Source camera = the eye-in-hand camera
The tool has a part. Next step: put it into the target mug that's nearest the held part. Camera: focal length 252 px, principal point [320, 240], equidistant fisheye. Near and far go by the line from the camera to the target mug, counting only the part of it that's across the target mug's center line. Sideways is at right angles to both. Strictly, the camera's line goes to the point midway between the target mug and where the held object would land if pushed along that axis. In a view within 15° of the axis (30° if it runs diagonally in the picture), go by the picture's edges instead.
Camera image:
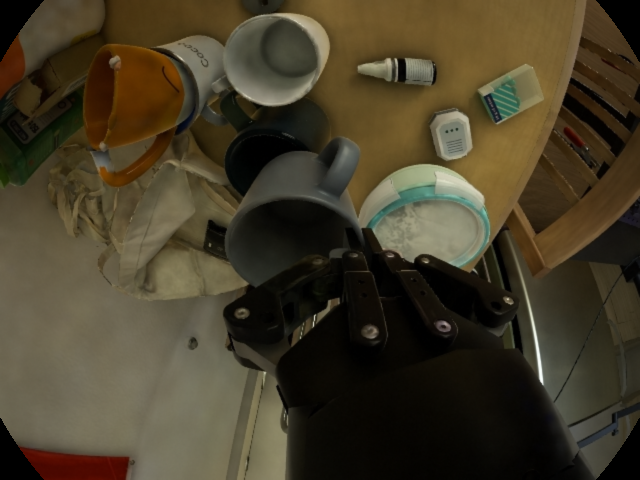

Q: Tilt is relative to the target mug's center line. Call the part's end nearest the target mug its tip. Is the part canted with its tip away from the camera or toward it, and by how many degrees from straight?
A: Tip away from the camera, 14°
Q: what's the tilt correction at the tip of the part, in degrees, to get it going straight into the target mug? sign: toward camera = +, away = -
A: +14°
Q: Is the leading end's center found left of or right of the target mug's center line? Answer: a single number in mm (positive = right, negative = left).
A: 31.5
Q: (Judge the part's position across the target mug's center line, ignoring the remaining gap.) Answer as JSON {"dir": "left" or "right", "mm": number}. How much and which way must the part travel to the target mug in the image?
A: {"dir": "left", "mm": 31.5}
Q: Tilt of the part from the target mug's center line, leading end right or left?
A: left
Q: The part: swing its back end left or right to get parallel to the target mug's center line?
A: left
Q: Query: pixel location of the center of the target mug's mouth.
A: [269, 174]
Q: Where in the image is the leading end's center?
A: [300, 189]
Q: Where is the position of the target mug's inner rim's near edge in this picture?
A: [281, 138]
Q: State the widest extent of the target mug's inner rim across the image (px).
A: 90 px
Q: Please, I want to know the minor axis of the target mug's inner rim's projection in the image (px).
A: 69 px
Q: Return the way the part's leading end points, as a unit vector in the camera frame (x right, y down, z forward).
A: [-0.01, -0.65, 0.76]
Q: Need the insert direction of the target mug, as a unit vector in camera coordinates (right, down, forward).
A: [0.14, -0.78, 0.61]
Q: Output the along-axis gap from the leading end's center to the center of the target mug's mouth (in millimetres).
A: 13.6 mm
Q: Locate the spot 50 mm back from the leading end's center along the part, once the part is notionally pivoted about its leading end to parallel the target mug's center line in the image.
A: [287, 233]
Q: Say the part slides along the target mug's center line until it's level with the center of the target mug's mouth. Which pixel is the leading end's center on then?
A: [303, 180]
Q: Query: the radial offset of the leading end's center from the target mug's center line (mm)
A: 32.6 mm
